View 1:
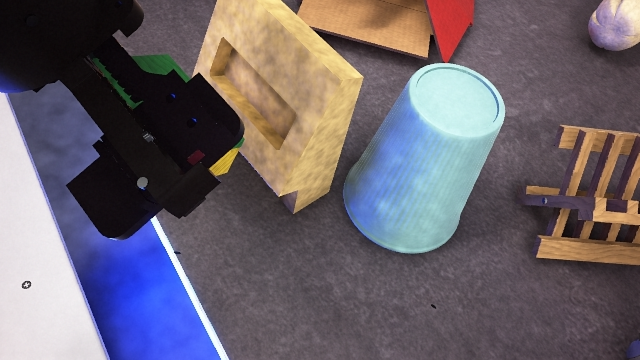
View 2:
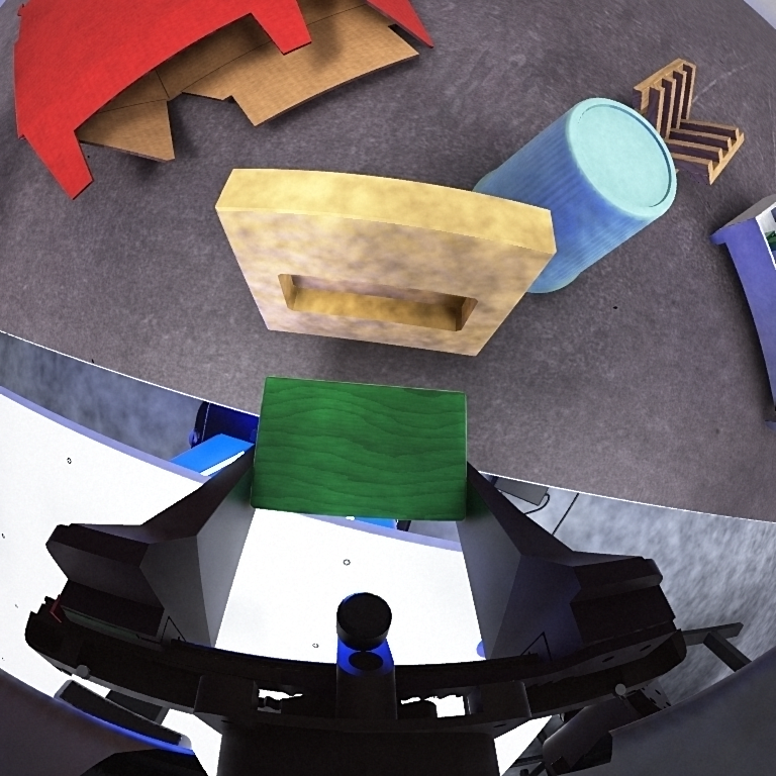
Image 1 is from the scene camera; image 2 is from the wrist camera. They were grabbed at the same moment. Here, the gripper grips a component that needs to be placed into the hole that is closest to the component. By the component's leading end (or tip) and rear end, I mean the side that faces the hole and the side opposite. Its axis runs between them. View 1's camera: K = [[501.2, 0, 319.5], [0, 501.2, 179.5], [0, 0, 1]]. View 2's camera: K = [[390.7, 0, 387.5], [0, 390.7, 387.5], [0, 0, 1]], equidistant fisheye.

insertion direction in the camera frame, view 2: [0.11, -0.95, 0.29]
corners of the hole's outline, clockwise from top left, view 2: [276, 273], [479, 299], [459, 332], [288, 310]
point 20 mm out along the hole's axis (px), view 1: [223, 96]

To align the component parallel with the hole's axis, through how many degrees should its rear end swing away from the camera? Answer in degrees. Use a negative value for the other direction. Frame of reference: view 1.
4

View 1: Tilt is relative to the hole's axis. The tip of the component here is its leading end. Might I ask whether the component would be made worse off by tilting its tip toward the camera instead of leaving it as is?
No
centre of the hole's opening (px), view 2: [375, 303]
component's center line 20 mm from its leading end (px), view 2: [361, 446]
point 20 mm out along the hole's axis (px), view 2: [369, 350]

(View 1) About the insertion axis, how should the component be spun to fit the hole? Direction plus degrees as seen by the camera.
CCW 2°

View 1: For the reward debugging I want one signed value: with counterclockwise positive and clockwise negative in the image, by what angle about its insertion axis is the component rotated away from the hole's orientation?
-2°
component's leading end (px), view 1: [198, 112]
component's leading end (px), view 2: [364, 394]
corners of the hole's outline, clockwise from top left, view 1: [222, 35], [297, 114], [278, 152], [208, 74]
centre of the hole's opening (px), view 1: [249, 93]
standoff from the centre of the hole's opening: 34.0 mm
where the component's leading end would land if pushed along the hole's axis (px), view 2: [375, 314]

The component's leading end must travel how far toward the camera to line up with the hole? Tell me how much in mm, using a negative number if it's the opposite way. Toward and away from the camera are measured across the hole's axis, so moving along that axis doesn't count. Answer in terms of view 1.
6.2

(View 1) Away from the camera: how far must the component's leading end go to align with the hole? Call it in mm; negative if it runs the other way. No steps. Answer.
-6.2
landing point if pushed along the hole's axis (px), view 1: [244, 105]

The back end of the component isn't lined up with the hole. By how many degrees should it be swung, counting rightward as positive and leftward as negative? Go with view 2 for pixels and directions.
-3°

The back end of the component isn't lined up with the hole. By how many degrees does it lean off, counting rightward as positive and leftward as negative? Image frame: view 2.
+3°
